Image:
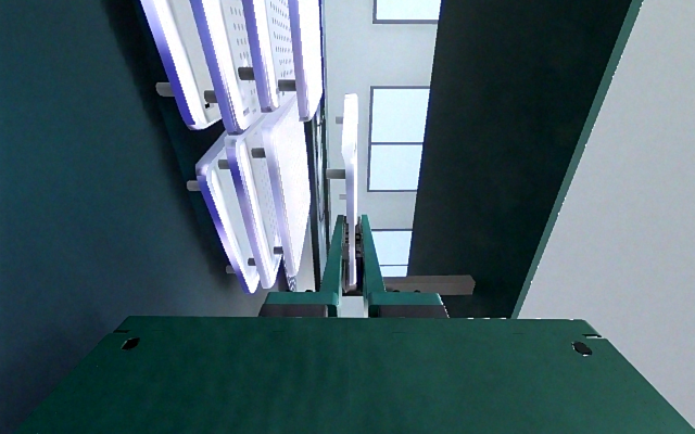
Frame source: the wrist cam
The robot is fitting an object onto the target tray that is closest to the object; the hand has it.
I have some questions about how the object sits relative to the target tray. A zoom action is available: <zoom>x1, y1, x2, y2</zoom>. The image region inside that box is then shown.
<zoom>130, 40, 440, 350</zoom>
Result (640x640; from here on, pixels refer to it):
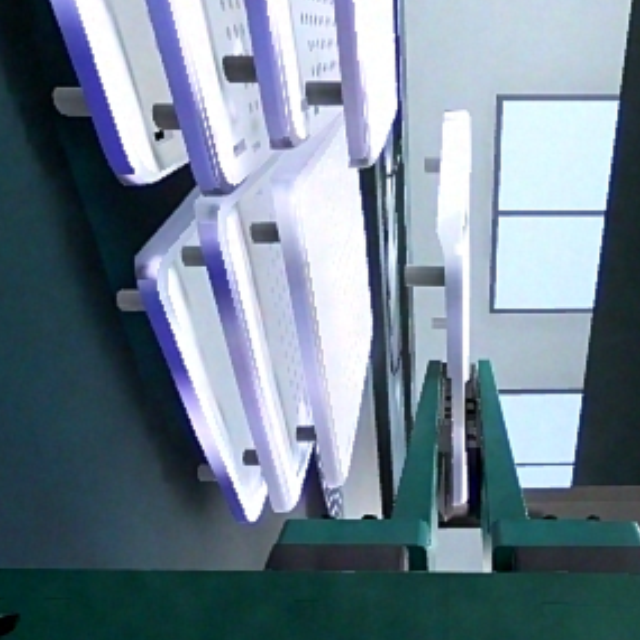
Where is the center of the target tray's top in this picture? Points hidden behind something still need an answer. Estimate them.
(349, 288)
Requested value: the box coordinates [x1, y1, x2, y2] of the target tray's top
[295, 107, 373, 499]
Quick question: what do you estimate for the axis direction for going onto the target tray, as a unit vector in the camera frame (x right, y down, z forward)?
[-1.00, 0.01, -0.02]
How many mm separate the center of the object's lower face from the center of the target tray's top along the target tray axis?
30.0 mm
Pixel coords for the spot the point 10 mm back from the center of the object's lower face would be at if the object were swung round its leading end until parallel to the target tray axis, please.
(448, 305)
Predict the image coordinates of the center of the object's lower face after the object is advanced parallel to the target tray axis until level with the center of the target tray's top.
(347, 306)
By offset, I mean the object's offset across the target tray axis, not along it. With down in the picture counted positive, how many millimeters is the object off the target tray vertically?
7.2 mm
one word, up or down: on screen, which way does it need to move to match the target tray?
up
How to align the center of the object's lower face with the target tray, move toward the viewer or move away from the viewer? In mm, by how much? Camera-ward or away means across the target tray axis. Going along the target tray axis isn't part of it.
Can't tell exactly from this view: somewhere between 1.0 mm toward and 23.0 mm away. I'd look again from closer, or from another side.
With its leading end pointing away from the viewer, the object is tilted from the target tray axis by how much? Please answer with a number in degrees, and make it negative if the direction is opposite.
3
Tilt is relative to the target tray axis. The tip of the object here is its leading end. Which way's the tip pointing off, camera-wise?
Away from the camera.
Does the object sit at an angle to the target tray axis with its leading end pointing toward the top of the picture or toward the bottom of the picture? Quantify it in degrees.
1° up
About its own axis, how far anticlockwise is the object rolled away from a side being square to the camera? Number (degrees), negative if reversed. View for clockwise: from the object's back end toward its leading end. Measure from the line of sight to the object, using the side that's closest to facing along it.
35
